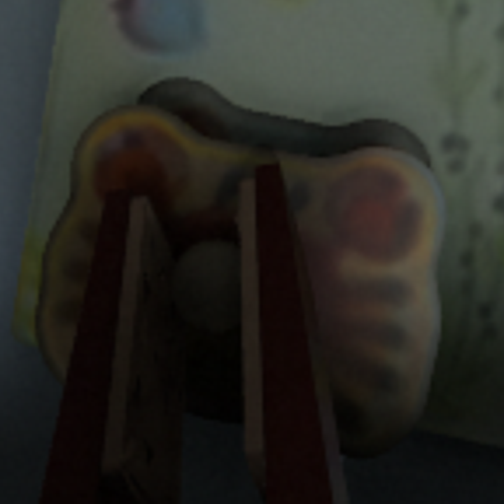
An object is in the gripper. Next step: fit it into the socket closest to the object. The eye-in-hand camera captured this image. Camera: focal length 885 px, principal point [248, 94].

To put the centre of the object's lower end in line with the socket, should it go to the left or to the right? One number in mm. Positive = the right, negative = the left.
1
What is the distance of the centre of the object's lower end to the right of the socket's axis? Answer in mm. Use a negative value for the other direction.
-1
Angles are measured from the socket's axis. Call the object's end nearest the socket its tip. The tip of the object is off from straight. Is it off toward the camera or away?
away
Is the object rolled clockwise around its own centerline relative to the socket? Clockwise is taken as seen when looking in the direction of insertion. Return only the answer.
No
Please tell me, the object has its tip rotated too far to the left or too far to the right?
Too far to the right.
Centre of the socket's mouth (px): [264, 215]
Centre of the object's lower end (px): [242, 270]
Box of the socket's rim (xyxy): [102, 78, 429, 350]
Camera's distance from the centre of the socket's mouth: 16.6 cm
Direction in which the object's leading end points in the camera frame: [0.14, 0.12, 0.98]
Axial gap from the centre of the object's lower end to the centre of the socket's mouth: 31 mm
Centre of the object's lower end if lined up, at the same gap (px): [248, 269]
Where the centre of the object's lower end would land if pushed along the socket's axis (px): [259, 216]
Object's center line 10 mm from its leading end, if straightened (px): [234, 293]
